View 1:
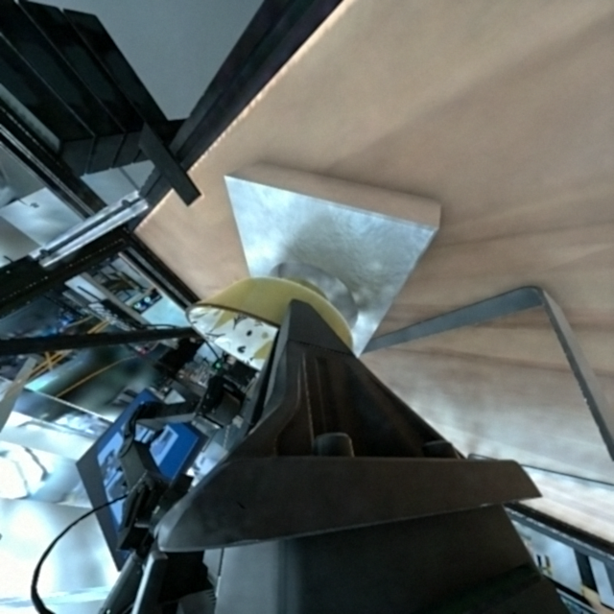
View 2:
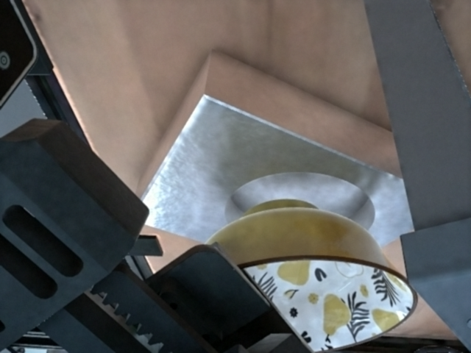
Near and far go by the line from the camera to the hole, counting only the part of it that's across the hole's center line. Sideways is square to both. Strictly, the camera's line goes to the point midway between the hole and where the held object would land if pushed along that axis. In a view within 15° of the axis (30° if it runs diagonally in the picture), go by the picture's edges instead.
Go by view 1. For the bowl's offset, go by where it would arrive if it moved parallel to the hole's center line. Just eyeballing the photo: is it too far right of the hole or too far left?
It's too far left.
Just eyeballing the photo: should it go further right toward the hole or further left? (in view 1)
It should go further right.
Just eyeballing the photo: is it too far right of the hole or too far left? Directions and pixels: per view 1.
It's too far left.
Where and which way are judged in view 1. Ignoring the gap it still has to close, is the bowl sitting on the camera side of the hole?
Yes
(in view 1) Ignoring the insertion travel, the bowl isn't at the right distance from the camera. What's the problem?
It's too close to the camera.
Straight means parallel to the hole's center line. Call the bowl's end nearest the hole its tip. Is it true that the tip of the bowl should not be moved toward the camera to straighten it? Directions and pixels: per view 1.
Yes
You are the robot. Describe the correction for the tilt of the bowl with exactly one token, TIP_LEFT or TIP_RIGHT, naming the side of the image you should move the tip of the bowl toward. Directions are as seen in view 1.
TIP_RIGHT
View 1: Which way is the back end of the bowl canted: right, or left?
It's canted right.
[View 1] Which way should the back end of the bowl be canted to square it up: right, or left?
It should be canted left.
